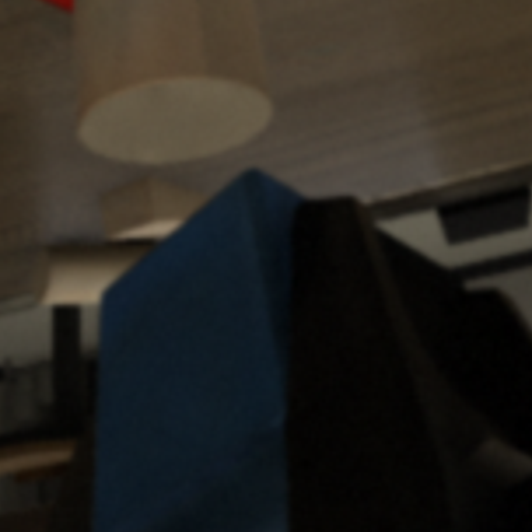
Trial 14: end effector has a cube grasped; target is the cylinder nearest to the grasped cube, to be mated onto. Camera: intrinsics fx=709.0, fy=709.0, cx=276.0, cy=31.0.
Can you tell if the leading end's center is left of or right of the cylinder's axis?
right

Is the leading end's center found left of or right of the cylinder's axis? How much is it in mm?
right, 8 mm

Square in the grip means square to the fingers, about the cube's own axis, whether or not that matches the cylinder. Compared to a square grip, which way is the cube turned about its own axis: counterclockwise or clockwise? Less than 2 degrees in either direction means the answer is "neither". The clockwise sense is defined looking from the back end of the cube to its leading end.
clockwise

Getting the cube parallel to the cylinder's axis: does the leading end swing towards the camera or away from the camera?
towards

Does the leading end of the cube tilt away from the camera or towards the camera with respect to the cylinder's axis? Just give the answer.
away
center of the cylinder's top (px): (177, 126)
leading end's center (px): (250, 268)
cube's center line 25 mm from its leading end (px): (284, 466)
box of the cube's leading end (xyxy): [95, 159, 396, 353]
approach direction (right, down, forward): [-0.17, -0.85, 0.51]
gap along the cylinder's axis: 22 mm
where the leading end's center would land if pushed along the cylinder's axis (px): (228, 119)
